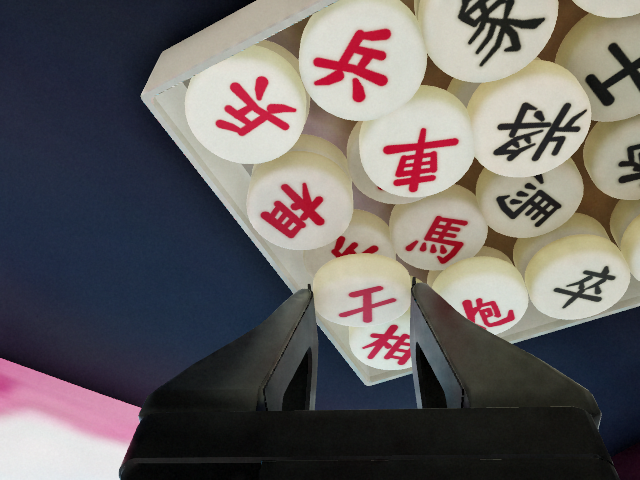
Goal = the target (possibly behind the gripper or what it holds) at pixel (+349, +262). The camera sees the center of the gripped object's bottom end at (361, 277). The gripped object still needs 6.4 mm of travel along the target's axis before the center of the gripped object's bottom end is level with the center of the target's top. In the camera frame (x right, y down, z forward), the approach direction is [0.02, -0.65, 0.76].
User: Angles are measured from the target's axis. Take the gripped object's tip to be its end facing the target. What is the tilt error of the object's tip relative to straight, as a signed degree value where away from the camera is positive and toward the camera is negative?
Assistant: -14°
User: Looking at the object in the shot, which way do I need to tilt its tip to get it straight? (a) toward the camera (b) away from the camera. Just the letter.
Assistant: b
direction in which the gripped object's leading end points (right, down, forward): [0.00, -0.81, 0.58]
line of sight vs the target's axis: 43 deg
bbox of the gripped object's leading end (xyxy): [313, 250, 408, 301]
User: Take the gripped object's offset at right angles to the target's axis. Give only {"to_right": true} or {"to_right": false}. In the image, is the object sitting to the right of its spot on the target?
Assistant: {"to_right": true}
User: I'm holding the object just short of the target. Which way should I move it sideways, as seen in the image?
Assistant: Left.
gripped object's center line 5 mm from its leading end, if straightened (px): (361, 290)
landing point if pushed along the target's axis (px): (360, 261)
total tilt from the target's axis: 14 deg
